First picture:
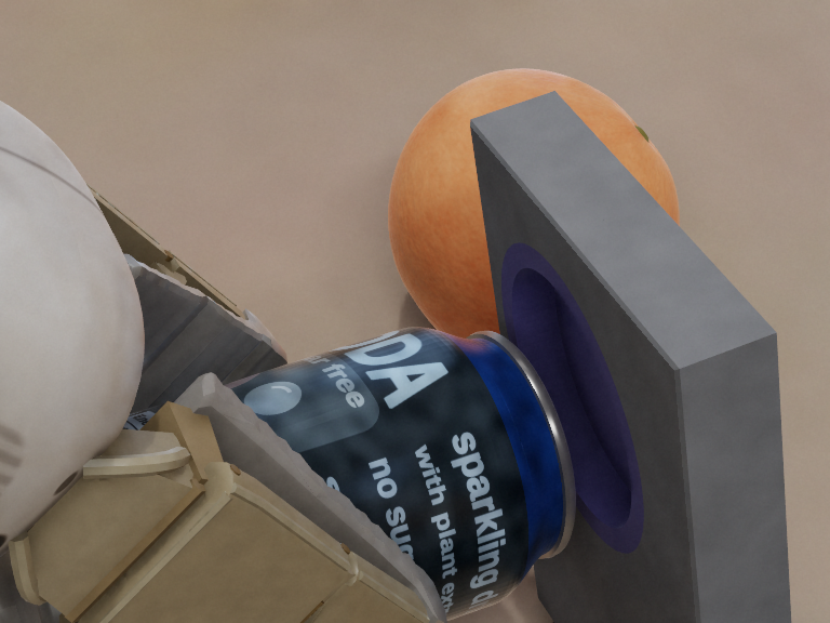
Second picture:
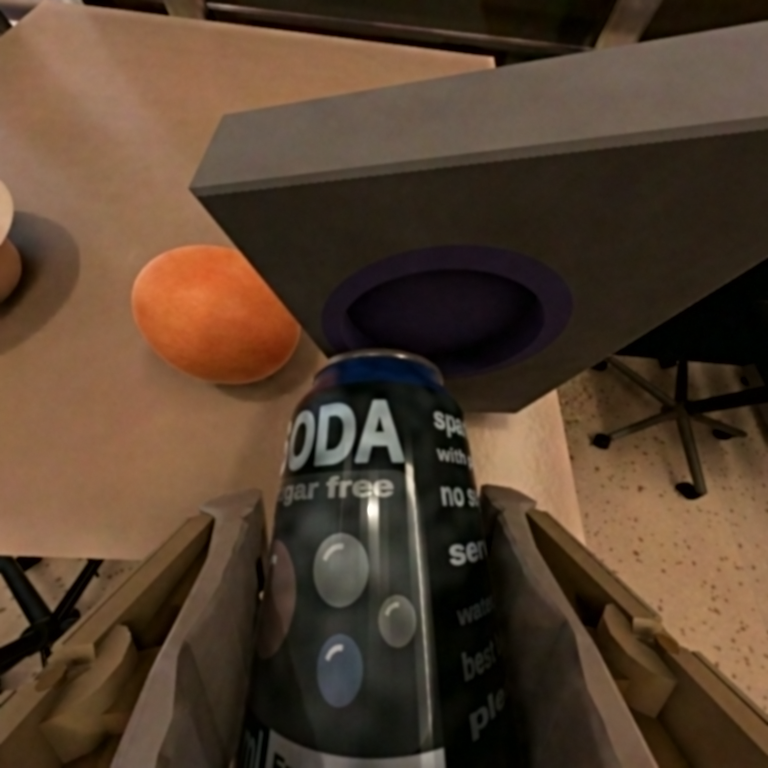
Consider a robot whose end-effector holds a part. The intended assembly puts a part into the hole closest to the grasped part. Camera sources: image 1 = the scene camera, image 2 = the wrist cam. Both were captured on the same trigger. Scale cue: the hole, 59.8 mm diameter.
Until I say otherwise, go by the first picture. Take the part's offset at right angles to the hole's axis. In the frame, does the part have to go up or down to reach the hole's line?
It has to go up in the frame.

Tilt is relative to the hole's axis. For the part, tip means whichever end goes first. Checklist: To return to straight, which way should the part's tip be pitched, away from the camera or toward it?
The tip should be pitched 9.2° toward the camera.

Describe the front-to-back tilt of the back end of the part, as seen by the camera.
Leaning toward the camera

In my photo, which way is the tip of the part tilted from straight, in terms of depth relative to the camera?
Away from the camera

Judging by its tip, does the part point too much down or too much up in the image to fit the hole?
down

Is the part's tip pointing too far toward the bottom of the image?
Yes

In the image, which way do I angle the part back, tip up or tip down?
Tip up

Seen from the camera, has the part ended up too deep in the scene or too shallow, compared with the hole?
Too deep

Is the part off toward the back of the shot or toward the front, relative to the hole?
Toward the back
